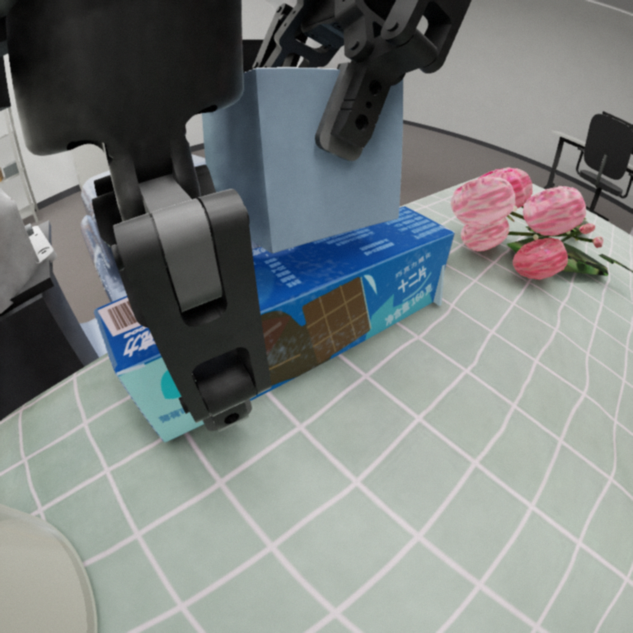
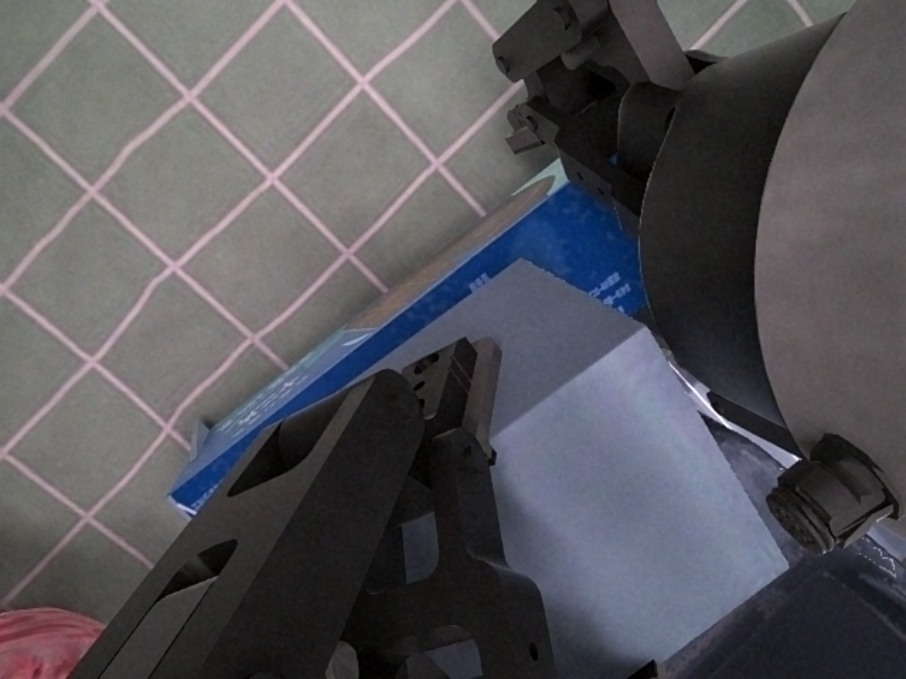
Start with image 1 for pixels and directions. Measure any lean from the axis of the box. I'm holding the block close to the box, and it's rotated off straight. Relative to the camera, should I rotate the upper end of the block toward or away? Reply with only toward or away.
toward
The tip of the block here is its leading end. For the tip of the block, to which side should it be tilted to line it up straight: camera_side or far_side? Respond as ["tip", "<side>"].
["tip", "far_side"]
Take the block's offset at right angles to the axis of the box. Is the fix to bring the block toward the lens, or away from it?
Toward the lens, 18.7 mm.
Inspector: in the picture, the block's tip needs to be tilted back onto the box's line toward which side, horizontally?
Left
